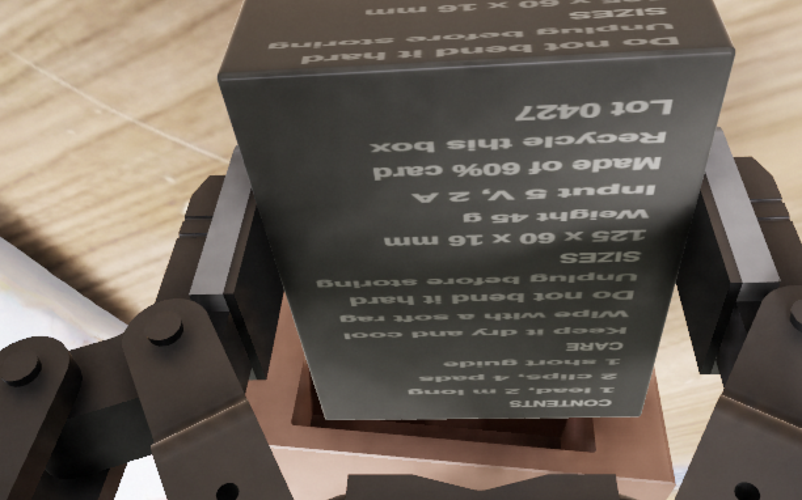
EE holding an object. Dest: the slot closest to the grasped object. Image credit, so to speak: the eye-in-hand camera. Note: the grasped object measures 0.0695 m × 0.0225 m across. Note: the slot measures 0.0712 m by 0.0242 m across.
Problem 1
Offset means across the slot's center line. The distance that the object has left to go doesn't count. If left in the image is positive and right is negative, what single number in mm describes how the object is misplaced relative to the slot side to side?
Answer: -7.1 mm
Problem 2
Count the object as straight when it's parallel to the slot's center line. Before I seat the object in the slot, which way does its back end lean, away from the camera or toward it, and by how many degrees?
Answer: Toward the camera, by 3 degrees.
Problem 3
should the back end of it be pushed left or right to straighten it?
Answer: right
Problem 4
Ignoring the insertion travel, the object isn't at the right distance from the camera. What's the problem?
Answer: It's too close to the camera.
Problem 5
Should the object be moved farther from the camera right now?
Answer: Yes
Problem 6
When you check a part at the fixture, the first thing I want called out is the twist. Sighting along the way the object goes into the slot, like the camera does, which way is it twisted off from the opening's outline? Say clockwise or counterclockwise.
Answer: counterclockwise
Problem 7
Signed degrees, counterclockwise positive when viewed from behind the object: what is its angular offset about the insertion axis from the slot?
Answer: +2
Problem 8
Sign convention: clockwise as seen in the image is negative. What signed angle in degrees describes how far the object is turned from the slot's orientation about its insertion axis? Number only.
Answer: 2
